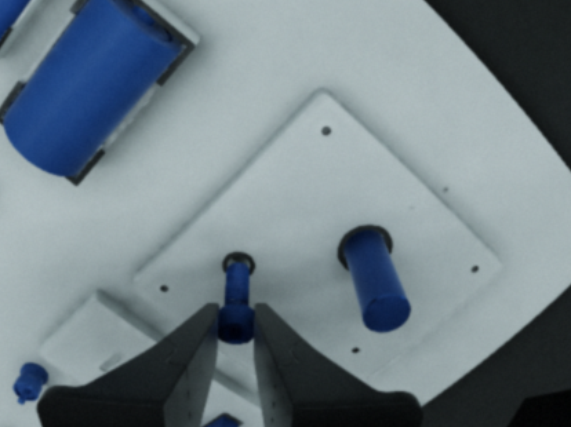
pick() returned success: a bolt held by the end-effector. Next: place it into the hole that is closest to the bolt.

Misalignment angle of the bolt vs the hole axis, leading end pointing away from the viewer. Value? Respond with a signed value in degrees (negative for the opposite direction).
-15

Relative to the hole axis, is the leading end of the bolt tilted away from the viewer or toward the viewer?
toward

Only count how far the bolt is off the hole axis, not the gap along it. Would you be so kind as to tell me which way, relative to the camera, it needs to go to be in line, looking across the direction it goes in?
Away from the camera

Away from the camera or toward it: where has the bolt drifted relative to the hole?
Toward it

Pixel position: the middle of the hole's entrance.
[238, 265]

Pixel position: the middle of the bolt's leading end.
[237, 269]

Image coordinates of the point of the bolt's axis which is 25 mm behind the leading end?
[236, 325]

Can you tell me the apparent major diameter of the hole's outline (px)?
23 px

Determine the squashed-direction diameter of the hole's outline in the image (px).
19 px

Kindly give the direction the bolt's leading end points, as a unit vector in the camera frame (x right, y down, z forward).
[0.08, -0.53, 0.84]

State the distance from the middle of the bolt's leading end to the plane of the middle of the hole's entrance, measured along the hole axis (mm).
13 mm

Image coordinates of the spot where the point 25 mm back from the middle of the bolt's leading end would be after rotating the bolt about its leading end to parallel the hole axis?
[235, 312]

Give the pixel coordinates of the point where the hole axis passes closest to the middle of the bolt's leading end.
[237, 284]

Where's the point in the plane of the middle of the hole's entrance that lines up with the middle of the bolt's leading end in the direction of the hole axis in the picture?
[238, 251]
